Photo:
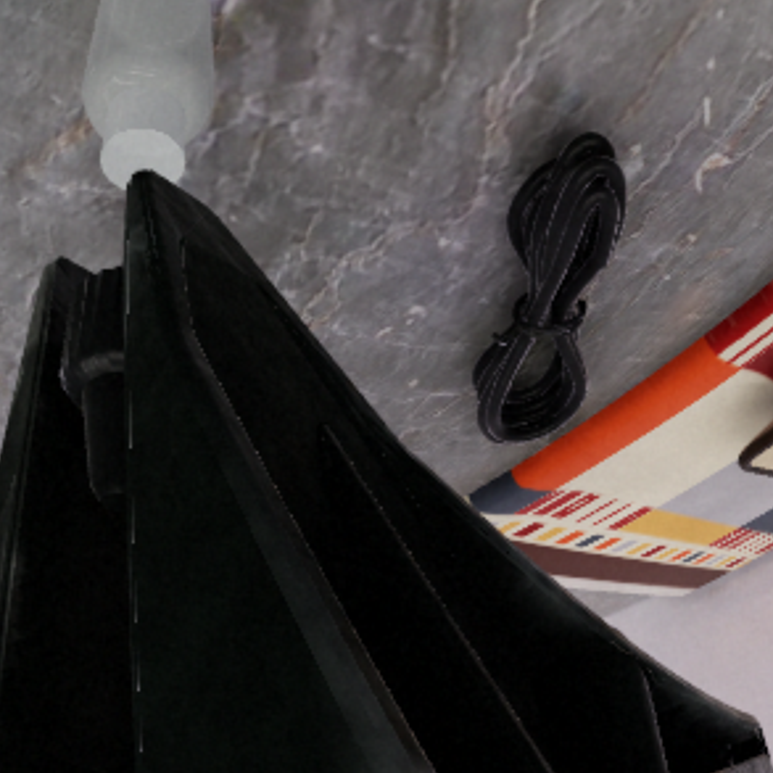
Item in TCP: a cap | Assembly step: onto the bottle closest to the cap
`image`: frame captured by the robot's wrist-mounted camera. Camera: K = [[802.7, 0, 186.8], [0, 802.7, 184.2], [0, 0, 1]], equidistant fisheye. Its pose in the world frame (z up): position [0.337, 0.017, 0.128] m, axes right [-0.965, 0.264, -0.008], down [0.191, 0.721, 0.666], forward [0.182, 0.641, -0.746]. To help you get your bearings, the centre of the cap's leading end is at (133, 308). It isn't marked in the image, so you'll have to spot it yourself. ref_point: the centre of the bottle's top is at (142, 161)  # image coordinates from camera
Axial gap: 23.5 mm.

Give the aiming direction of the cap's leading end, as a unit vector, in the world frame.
[0.01, 0.01, -1.00]

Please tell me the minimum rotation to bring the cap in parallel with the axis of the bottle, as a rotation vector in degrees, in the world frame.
[0, 0, 0]

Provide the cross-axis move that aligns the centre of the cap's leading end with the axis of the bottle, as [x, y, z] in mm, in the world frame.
[-0.8, -2.7, 0.0]

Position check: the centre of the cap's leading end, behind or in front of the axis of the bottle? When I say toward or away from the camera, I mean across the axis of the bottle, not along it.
Behind

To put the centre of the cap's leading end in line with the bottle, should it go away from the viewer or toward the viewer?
Toward

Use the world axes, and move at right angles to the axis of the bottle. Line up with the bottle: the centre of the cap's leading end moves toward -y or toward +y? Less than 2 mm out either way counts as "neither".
-y
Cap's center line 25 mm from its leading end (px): (122, 498)
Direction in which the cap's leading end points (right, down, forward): [0.00, -0.66, 0.75]
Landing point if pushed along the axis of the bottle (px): (143, 177)
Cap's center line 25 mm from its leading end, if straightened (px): (121, 499)
